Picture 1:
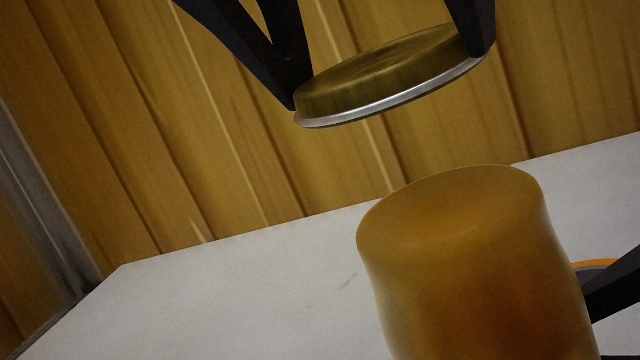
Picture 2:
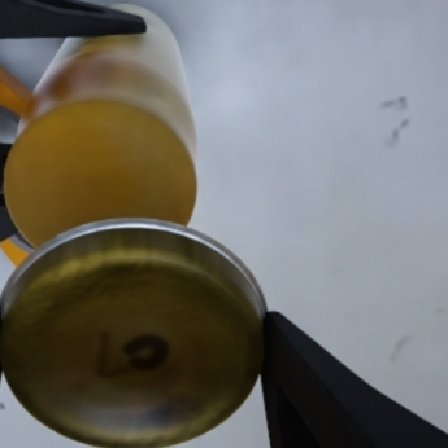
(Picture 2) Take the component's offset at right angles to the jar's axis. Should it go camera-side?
Yes.
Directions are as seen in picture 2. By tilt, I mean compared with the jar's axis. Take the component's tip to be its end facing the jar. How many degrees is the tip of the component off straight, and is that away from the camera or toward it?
2°, away from the camera
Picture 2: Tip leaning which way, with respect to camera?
Away from the camera.
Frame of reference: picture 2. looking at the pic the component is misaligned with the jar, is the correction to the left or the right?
to the left
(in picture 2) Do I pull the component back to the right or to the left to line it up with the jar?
left
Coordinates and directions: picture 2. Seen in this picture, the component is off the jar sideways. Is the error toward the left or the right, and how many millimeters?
Toward the right, 11 mm
